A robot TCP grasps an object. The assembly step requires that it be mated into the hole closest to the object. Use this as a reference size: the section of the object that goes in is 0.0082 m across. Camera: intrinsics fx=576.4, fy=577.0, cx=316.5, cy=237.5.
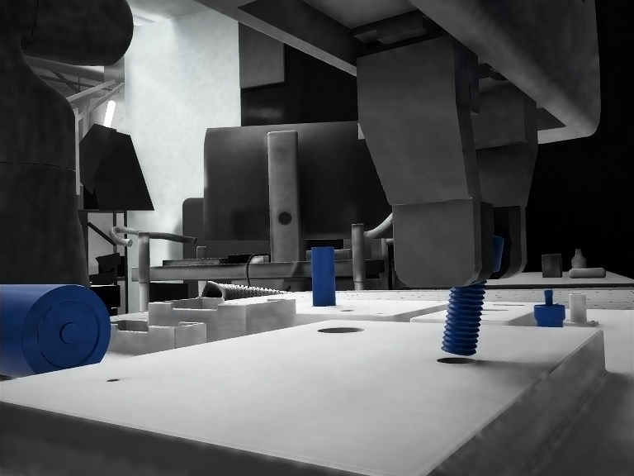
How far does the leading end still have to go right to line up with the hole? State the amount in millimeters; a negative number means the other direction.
-0.5
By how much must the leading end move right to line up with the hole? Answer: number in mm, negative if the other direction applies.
-0.5
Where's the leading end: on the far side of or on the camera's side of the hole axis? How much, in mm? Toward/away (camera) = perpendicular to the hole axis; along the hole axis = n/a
0.0 mm
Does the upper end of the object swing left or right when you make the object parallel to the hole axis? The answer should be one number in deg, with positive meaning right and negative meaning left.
-11
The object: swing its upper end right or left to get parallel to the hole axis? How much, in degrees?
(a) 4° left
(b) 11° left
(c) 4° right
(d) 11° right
b
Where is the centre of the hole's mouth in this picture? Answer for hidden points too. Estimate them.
(456, 360)
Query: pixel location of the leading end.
(458, 351)
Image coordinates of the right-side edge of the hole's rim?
(476, 360)
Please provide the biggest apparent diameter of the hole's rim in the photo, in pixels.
39 px
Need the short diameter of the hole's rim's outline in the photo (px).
6 px
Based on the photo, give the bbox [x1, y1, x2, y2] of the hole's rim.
[437, 357, 476, 363]
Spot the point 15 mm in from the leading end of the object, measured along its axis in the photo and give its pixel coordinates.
(467, 289)
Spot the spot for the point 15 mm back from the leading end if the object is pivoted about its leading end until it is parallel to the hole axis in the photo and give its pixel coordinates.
(455, 288)
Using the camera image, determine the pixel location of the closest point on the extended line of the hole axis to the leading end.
(456, 351)
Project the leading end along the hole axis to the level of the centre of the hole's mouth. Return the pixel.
(458, 360)
